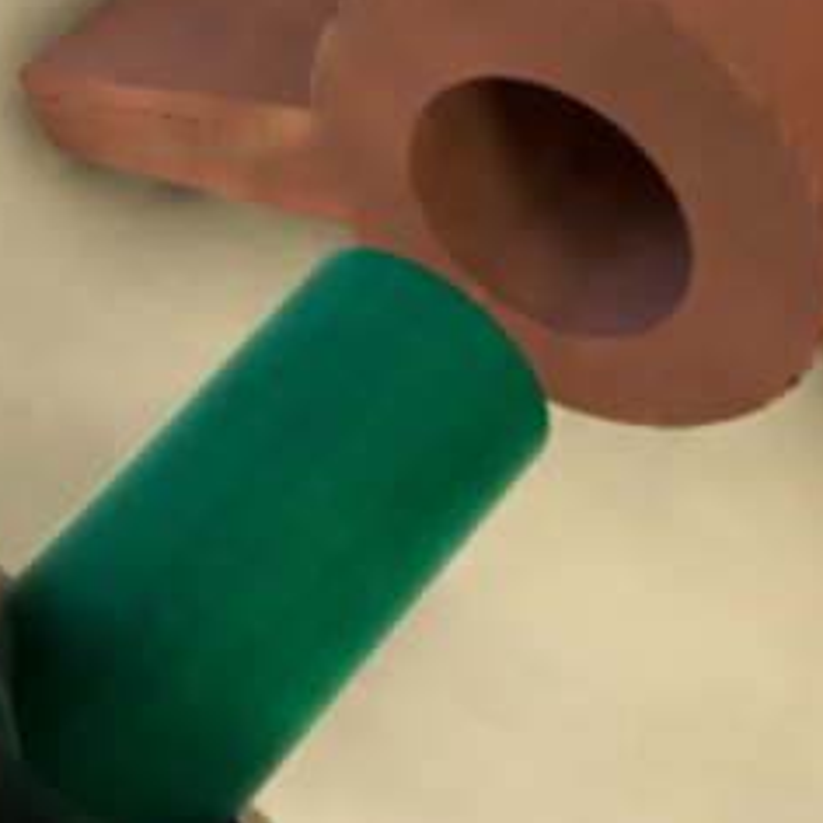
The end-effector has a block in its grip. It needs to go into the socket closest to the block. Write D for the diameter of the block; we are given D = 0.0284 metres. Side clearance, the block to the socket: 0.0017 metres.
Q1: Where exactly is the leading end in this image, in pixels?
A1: (430, 355)
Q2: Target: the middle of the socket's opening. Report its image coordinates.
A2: (542, 215)
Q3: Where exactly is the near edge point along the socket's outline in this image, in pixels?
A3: (618, 126)
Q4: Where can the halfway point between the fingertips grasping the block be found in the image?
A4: (34, 769)
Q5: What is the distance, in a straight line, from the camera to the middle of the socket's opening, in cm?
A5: 13.8 cm
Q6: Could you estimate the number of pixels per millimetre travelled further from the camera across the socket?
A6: 6.6
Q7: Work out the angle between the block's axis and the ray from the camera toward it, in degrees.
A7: 63°
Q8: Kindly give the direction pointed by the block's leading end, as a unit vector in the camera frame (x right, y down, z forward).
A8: [0.65, -0.68, 0.33]
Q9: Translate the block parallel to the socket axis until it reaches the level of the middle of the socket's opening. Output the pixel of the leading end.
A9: (526, 245)
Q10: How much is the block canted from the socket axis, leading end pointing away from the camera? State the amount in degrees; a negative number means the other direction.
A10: -4
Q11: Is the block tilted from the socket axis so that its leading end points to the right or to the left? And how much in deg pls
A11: Right, 1°
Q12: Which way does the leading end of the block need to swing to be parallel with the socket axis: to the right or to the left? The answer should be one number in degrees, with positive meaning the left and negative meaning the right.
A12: 1
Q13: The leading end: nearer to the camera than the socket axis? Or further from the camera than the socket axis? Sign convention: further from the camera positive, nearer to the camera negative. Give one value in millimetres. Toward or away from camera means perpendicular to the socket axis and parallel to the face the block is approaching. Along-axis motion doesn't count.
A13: 5.1
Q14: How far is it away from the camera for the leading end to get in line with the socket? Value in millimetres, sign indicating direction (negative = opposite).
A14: -5.1
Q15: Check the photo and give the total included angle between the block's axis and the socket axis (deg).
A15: 4°
